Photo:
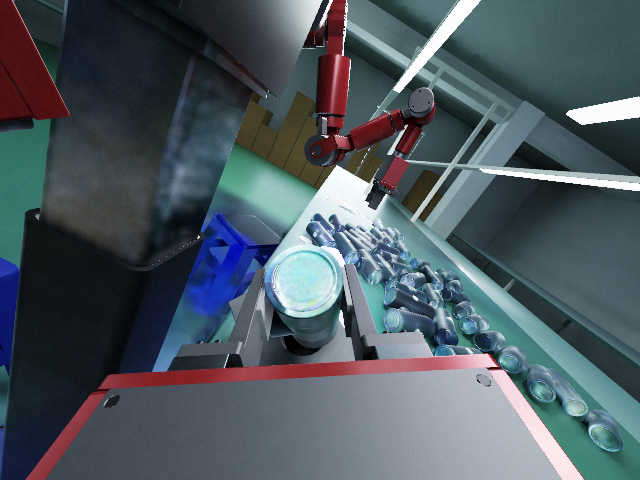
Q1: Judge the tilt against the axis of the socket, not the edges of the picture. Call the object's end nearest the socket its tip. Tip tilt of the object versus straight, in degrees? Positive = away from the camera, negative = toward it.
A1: +3°
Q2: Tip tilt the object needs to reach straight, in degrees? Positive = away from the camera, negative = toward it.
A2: -3°
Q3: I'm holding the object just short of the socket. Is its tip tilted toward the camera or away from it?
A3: Away from the camera.
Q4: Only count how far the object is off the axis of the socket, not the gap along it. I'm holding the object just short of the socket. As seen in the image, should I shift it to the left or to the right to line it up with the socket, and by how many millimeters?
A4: To the left, 11.1 mm
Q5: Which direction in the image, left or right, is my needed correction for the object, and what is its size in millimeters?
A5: Left, 11.1 mm
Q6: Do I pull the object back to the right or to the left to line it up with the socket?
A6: left
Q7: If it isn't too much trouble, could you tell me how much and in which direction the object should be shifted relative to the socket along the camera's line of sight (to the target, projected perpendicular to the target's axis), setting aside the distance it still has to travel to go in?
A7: 1.6 mm toward the camera
